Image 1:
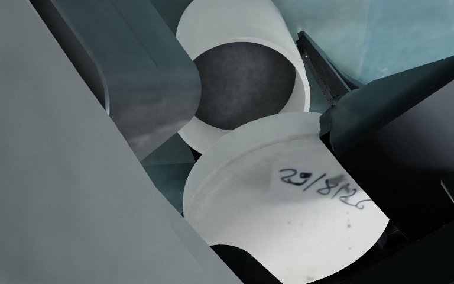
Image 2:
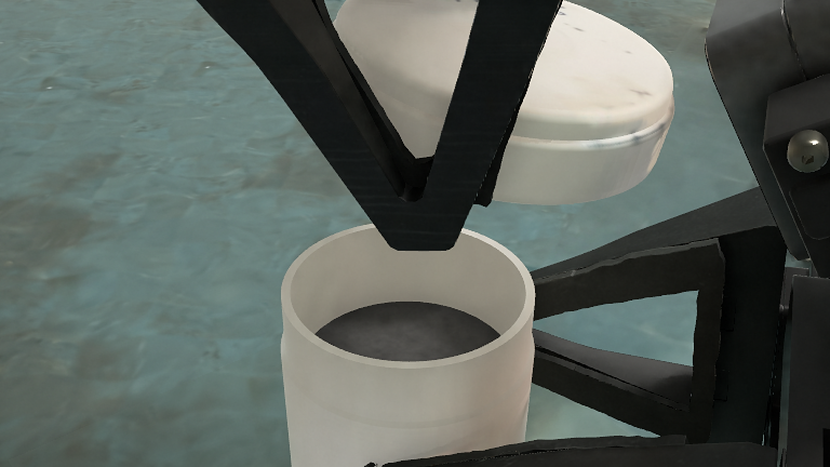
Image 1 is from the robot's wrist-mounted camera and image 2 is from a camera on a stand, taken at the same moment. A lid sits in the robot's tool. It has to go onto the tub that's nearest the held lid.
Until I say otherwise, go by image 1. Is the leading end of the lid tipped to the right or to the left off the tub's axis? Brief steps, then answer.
Leading end at [281, 191]
10 mm back along its center line: [289, 214]
If it were straight, that would be at [286, 212]
The difference has a component of 2.8 px to the right
At about 3.36 px/mm, that's 2.8 / 3.36 = 0.8 mm
Its back end leans asin(0.8 / 10) = 5° that way, so its leading end points to the left
So: Left

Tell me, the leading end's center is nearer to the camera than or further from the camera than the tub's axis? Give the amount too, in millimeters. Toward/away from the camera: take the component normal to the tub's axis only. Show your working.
Image 1: leading end at [281, 191], tub at [239, 104]
Image 2: leading end at [488, 115], tub at [408, 285]
Let g be the gap along the axis, d the offset away from image 1's camera, and s the offset to the right in image 1
s ≈ 8.7 mm
In image 1 it looks 28.9 mm out along the axis: 0.47 g + 0.88 d - 0.05 s = 28.9
In image 2 it looks 31.5 mm out along the axis: 0.82 g - 0.4 d + 0.41 s = 31.5
Solving: g = 39.9 mm, d = 12.0 mm
So: Further, 12.0 mm

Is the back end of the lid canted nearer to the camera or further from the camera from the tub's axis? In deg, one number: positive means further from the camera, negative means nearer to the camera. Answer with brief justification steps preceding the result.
Leading end at [281, 191]
10 mm back along its center line: [289, 214]
If it were straight, that would be at [286, 212]
The difference has a component of 3.3 px further from the camera
At about 2.52 px/mm, that's 3.3 / 2.52 = 1.3 mm
Its back end leans asin(1.3 / 10) = 7° that way, so its leading end points nearer to the camera
So: 7
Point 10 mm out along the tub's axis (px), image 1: [241, 117]
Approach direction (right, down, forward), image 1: [-0.04, -0.54, 0.84]
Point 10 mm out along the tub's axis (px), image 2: [408, 245]
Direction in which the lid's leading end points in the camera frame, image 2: [-0.16, 0.82, 0.54]
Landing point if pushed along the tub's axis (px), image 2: [478, 291]
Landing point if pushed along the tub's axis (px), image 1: [267, 127]

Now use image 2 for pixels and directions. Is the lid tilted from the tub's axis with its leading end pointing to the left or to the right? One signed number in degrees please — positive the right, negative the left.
-9

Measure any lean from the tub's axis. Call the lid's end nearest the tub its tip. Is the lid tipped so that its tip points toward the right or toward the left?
Its tip points toward the left.
